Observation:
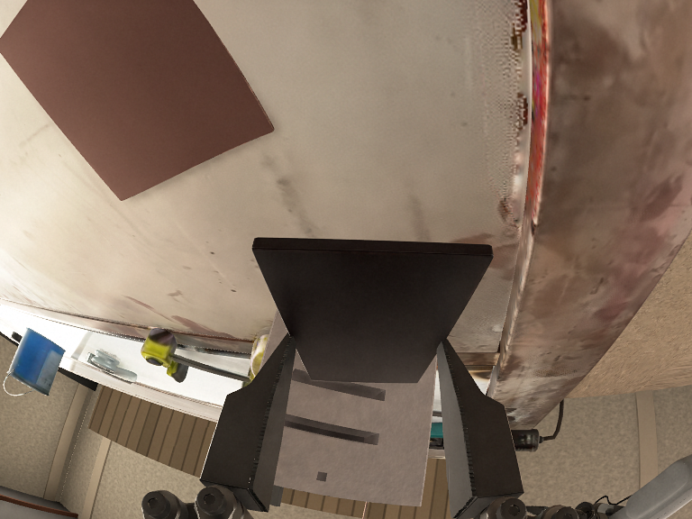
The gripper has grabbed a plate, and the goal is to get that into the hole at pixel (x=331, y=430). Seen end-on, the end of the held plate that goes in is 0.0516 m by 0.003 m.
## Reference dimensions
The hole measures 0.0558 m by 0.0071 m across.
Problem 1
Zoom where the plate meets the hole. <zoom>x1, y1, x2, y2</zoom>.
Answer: <zoom>220, 70, 650, 500</zoom>
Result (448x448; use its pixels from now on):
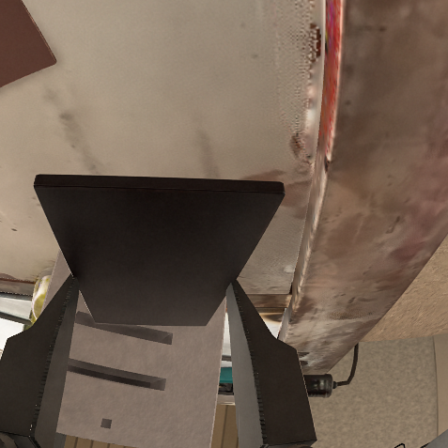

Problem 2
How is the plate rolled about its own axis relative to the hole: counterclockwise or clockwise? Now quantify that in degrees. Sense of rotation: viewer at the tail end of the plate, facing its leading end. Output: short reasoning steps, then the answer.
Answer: Across its leading end, its midline runs from (94,319) to (206,323)
Matched to the hole, that would run from (95,313) to (205,330)
So it's rolled about 7° counterclockwise
Answer: Counterclockwise, 7°

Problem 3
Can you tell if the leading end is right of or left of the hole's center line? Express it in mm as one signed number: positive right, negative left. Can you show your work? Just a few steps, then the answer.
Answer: Leading end at (150,322), hole at (115,375)
Gap along the axis ≈ 36.8 mm
Pushed straight in, it lands at (131,337)
Its miss has a component of 15.6 px right
Scale that way ≈ 1.82 px/mm
Offset = 15.6 / 1.82 = 8.6 mm
Answer: 8.6

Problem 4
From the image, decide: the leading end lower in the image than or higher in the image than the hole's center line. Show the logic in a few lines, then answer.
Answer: Leading end at (150,322), hole at (115,375)
Gap along the axis ≈ 36.8 mm
Pushed straight in, it lands at (131,337)
Its miss has a component of 38.6 px up in the image
Scale that way ≈ 1.78 px/mm
Offset = 38.6 / 1.78 = 21.7 mm
Answer: Higher

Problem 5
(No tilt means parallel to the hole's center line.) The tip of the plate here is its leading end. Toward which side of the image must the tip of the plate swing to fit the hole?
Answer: Left

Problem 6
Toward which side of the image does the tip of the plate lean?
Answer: Right

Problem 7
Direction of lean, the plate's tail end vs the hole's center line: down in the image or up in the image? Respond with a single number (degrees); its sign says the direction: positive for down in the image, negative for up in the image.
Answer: -1

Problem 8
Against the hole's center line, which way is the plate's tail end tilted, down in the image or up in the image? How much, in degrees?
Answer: Up, 1°

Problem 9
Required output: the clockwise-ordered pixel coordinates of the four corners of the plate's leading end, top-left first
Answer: (95,316), (205,320), (206,326), (94,322)

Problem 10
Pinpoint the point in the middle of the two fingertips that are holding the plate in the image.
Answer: (153,279)

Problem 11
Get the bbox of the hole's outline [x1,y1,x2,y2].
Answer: [62, 357, 166, 391]

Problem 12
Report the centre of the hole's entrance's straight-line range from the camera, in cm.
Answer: 20.5 cm

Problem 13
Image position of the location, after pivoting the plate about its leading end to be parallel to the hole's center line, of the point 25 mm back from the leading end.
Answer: (168,308)

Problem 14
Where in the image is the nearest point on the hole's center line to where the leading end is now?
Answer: (132,368)
